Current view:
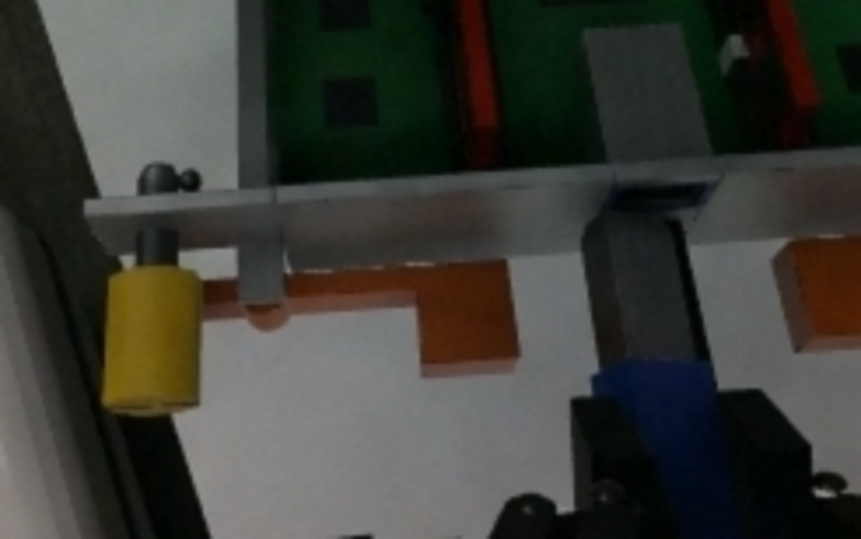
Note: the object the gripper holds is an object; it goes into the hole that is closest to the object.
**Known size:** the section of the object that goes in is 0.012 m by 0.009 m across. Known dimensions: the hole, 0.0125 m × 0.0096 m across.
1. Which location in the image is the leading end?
(622, 218)
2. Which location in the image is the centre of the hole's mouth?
(658, 198)
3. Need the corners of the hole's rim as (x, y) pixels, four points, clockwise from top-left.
(623, 190), (705, 185), (692, 206), (613, 211)
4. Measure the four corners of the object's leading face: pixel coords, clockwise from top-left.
(580, 224), (604, 208), (664, 213), (639, 229)
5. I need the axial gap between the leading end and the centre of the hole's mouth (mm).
2.6 mm
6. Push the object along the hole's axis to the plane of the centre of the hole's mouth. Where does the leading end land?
(619, 203)
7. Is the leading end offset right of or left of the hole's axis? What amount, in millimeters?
Left, 6.3 mm
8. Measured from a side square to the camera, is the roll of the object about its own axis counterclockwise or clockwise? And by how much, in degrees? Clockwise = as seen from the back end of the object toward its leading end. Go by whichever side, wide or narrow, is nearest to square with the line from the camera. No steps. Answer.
Clockwise, 33.0 deg
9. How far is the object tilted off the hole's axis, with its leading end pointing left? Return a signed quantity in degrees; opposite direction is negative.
-0.6
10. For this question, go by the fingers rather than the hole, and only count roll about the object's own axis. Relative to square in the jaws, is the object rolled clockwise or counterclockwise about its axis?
Clockwise
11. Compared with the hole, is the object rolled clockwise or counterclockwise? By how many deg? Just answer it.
Clockwise, 21.0 deg
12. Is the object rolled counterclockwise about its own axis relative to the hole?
No
